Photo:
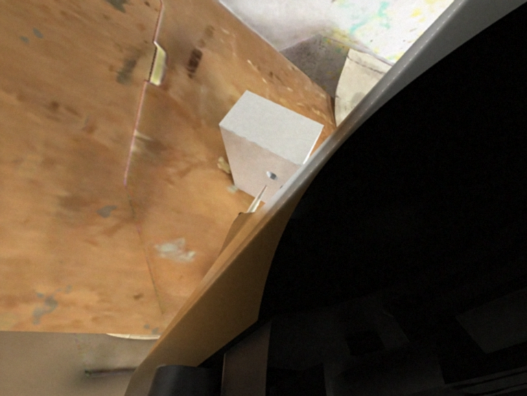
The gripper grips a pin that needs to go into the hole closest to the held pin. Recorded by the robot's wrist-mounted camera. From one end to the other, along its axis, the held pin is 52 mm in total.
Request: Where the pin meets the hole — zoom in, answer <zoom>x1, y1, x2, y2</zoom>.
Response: <zoom>210, 140, 310, 240</zoom>
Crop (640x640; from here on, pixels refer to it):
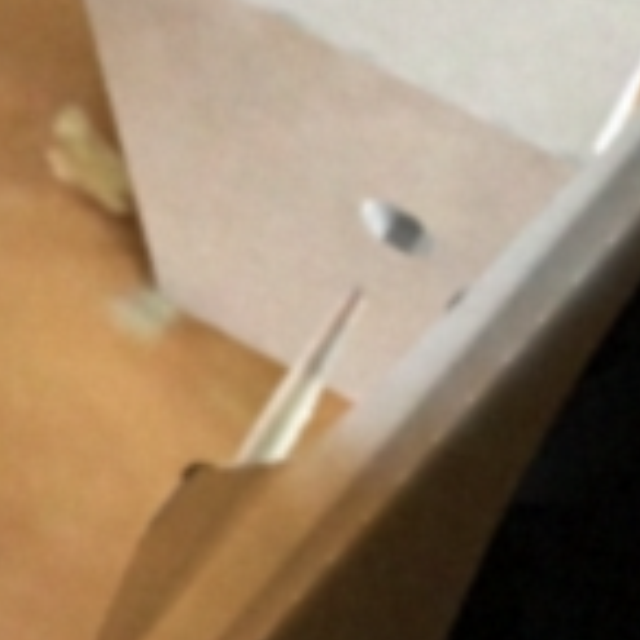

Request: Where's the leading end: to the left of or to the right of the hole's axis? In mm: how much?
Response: 0.2 mm left

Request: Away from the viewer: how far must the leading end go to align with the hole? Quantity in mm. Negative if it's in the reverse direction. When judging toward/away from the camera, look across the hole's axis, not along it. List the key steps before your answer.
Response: Leading end at (361, 287), hole at (398, 229)
Gap along the axis ≈ 7.4 mm
Pushed straight in, it lands at (393, 234)
Its miss has a component of 6.1 px away from the viewer
Scale that way ≈ 3.92 px/mm
Offset = 6.1 / 3.92 = 1.6 mm
Answer: -1.6

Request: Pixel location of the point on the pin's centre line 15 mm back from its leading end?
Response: (294, 399)

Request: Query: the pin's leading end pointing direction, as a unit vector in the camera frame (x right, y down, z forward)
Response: [0.47, -0.81, 0.36]

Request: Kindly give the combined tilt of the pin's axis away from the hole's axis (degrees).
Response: 3
